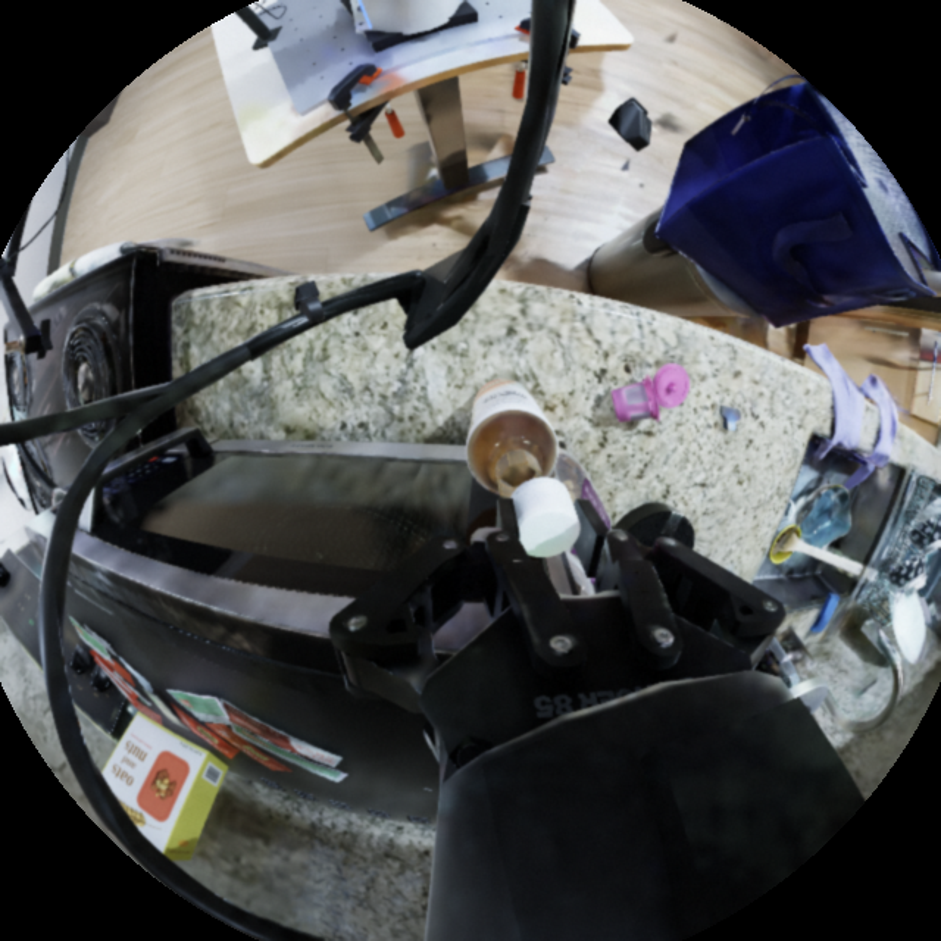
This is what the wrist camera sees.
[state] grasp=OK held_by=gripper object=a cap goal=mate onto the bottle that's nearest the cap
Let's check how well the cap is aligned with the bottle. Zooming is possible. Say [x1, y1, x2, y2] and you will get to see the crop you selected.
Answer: [440, 420, 590, 570]
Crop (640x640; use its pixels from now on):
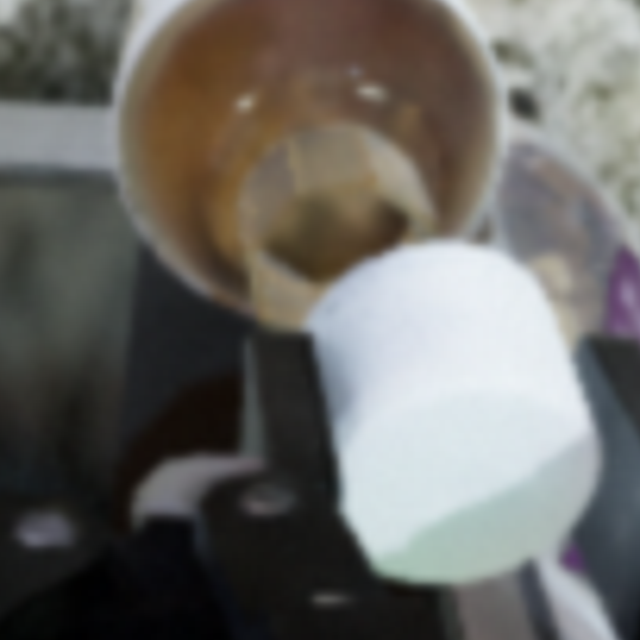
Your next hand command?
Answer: Swing the cap's rear end 4° right and 12° towards the camera, pivoting on its leading end. Shift the cap 7 mm left and 5 mm towards the camera. Then slide it straight on.
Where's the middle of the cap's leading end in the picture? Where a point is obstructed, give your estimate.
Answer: [426, 349]
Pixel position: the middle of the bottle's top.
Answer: [347, 273]
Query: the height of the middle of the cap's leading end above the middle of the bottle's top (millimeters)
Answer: 16 mm
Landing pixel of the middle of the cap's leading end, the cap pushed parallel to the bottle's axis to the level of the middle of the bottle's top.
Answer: [408, 291]
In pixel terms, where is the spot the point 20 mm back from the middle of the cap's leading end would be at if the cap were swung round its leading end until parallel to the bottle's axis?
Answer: [452, 433]
